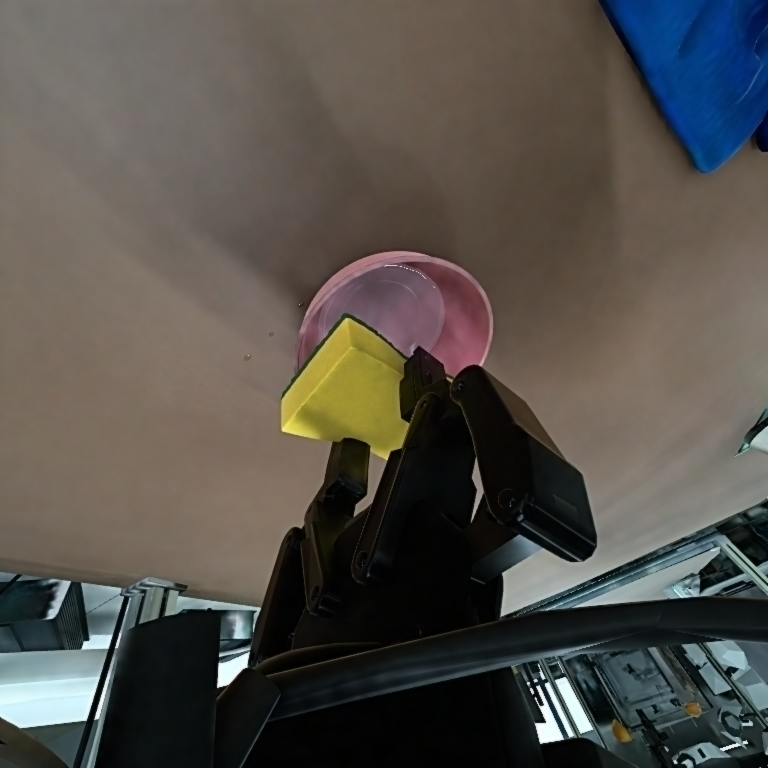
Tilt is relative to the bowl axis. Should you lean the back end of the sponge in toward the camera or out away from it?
toward
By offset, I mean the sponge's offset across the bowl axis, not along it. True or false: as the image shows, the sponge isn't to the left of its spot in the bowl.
False
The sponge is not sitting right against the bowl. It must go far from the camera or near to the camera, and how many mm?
Near to the camera, by 3.6 mm.
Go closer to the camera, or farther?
Closer.
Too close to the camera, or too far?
Too far.
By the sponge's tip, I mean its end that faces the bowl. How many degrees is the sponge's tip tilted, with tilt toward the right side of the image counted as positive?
3°
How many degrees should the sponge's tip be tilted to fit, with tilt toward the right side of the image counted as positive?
-3°
